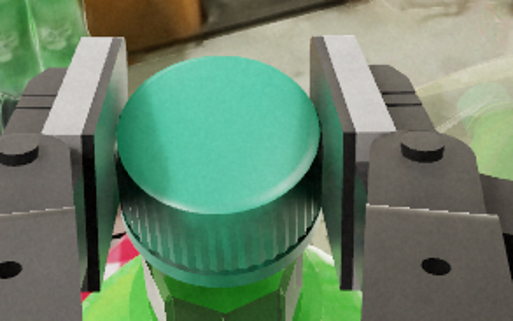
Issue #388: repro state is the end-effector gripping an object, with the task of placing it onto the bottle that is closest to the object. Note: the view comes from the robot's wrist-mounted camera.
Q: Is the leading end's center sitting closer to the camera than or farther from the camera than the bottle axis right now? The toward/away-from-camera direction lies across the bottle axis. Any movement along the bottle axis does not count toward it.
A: Farther
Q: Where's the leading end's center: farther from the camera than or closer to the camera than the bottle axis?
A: Farther
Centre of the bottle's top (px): (222, 245)
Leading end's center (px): (221, 195)
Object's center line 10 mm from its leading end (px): (219, 153)
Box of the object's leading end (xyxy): [120, 118, 322, 287]
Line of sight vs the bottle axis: 34 degrees
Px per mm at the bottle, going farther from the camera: 5.5
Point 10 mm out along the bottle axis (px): (219, 206)
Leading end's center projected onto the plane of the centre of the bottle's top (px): (224, 236)
